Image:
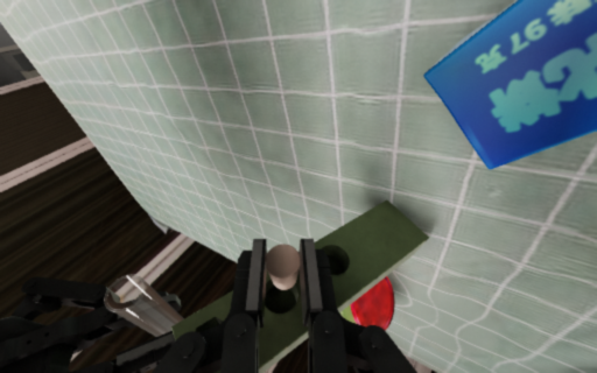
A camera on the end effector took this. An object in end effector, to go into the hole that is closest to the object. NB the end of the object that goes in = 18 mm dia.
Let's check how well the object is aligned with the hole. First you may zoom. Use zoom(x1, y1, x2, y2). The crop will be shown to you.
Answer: zoom(220, 230, 340, 350)
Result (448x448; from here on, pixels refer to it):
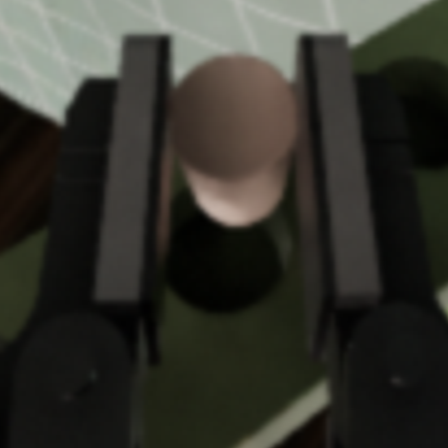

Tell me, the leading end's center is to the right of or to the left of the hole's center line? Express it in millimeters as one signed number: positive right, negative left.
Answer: +2

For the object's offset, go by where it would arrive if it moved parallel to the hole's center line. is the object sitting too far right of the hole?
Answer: yes

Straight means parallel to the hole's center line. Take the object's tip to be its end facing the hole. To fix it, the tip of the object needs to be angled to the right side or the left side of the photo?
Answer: It needs to be angled to the left side.

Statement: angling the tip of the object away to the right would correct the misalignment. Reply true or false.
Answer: false

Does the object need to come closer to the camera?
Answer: Yes.

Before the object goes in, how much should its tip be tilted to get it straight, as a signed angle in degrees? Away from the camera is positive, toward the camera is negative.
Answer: -3.1°
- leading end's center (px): (239, 177)
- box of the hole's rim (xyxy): [155, 174, 289, 313]
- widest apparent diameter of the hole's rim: 139 px
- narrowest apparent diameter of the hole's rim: 134 px
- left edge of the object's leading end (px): (191, 174)
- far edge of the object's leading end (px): (243, 131)
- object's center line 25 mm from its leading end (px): (233, 117)
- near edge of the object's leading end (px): (234, 226)
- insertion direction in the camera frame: [-0.08, 0.67, 0.74]
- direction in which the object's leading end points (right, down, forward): [-0.01, 0.63, 0.77]
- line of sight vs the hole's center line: 18.7°
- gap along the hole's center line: 6 mm
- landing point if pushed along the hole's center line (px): (237, 190)
